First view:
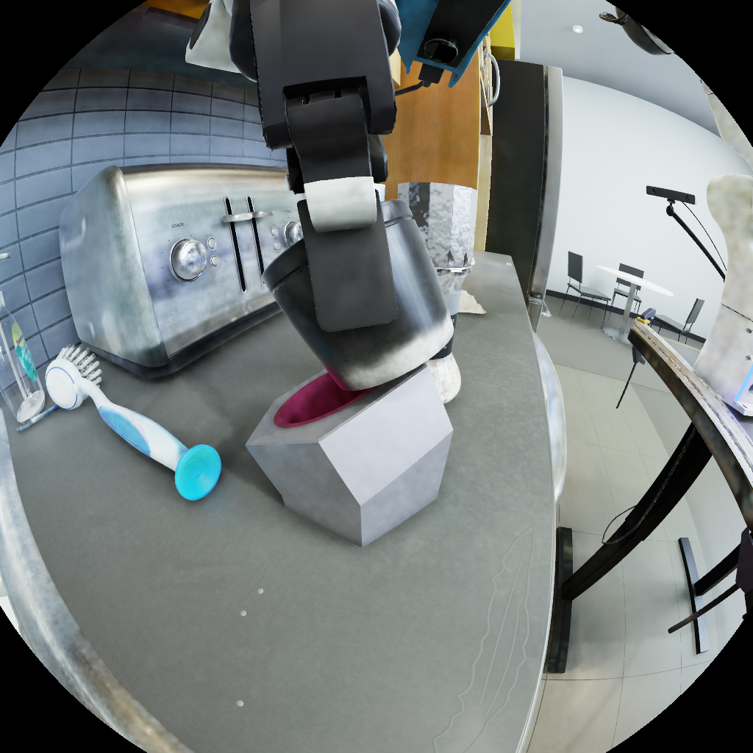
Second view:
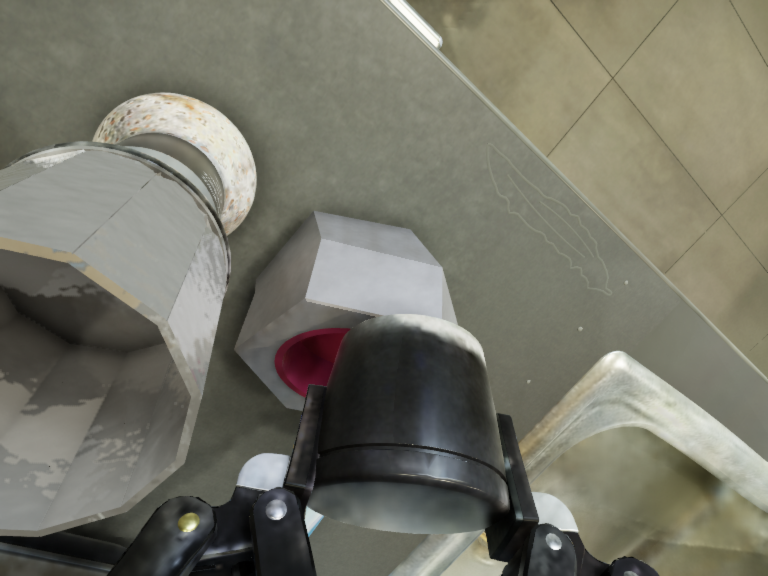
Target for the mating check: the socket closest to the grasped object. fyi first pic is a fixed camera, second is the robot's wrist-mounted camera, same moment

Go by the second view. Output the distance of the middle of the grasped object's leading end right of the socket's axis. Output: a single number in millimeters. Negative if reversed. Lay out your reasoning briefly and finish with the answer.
Leading end at (410, 353), socket at (352, 375)
Gap along the axis ≈ 6.1 mm
Pushed straight in, it lands at (411, 339)
Its miss has a component of 55.2 px right
Scale that way ≈ 2.58 px/mm
Offset = 55.2 / 2.58 = 21.4 mm
Answer: 21.4
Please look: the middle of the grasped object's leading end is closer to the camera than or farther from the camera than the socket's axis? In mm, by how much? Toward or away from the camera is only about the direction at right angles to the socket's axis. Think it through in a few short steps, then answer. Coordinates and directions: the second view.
The second view: leading end at (410, 353), socket at (352, 375)
The first view: leading end at (395, 355), socket at (333, 386)
Let g be the gap along the axis, d the offset away from the second view's camera, and s the offset to the right in the second view
s ≈ 21.4 mm
In the second view it looks -10.3 mm out along the axis: 0.86 g + 0.51 d - 0.03 s = -10.3
In the first view it looks 27.1 mm across the axis (right is positive): -1.0 d - 0.09 s = 27.1
Solving: g = 6.0 mm, d = -29.0 mm
Answer: 29.0 mm closer
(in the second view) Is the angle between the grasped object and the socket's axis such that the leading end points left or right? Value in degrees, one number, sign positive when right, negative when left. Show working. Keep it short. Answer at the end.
Leading end at (410, 353)
50 mm back along its center line: (400, 505)
If it were straight, that would be at (402, 503)
The difference has a component of 1.1 px left
At about 3.55 px/mm, that's 1.1 / 3.55 = 0.3 mm
Its tail end leans asin(0.3 / 50) = 0° that way
Answer: 0
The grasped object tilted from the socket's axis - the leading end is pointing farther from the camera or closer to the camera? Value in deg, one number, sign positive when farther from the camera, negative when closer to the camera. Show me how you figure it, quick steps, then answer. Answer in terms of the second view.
Leading end at (410, 353)
50 mm back along its center line: (400, 505)
If it were straight, that would be at (402, 503)
The difference has a component of 2.7 px farther from the camera
At about 1.14 px/mm, that's 2.7 / 1.14 = 2.4 mm
Its tail end leans asin(2.4 / 50) = 3° that way, so its leading end points closer to the camera
Answer: -3
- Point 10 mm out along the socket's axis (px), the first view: (323, 367)
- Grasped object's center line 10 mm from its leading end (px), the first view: (383, 332)
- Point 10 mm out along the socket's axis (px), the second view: (348, 397)
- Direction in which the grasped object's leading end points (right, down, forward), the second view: [0.10, -0.77, 0.63]
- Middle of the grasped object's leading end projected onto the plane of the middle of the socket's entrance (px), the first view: (401, 368)
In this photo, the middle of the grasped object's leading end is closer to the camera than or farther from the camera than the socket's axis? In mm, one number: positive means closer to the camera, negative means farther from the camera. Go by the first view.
20.9
